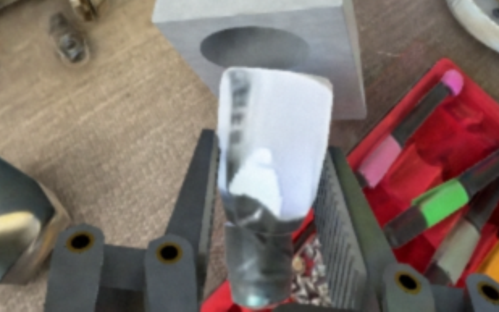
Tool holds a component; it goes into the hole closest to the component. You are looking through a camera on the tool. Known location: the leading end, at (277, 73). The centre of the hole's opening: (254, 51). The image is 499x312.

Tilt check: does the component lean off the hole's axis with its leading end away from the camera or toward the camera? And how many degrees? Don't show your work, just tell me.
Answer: toward, 19.2°
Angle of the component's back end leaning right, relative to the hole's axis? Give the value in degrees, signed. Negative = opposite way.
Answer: -3.7
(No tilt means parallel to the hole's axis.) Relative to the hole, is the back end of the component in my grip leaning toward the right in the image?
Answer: No
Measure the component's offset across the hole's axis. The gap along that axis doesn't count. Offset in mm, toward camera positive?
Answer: -3 mm
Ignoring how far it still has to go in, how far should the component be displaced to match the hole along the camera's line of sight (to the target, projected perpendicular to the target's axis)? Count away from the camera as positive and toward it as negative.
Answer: -3 mm
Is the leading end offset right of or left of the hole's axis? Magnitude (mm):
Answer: right, 9 mm
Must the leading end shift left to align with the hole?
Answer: yes
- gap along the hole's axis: 8 mm
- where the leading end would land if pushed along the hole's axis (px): (277, 55)
